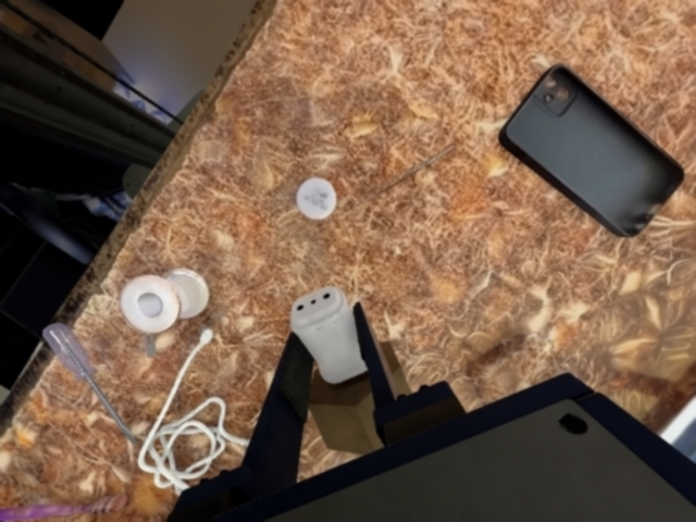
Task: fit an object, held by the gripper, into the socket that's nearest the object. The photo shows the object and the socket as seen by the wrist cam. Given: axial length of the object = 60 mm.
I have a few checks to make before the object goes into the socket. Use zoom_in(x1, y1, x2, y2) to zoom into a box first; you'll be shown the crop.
zoom_in(270, 240, 430, 400)
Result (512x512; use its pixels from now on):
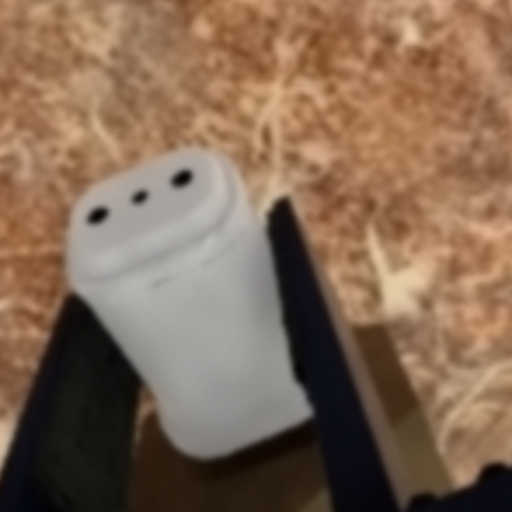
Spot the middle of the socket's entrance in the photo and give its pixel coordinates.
(265, 411)
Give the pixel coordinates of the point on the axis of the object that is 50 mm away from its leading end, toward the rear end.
(160, 230)
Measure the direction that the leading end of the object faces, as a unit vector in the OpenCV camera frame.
[0.36, 0.79, 0.50]
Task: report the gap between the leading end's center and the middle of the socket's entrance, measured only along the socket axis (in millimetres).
10 mm
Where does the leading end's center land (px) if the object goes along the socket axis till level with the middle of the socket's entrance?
(265, 411)
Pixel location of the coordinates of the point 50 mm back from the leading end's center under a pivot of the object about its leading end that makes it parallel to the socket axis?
(168, 181)
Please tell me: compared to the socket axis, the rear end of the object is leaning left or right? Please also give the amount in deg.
Left, 6 deg
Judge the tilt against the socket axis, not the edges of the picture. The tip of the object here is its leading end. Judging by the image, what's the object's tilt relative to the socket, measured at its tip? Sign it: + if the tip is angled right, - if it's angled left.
6°
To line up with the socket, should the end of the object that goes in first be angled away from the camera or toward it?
toward
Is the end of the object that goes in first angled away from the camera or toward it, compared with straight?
away
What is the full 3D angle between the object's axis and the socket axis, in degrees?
25 deg
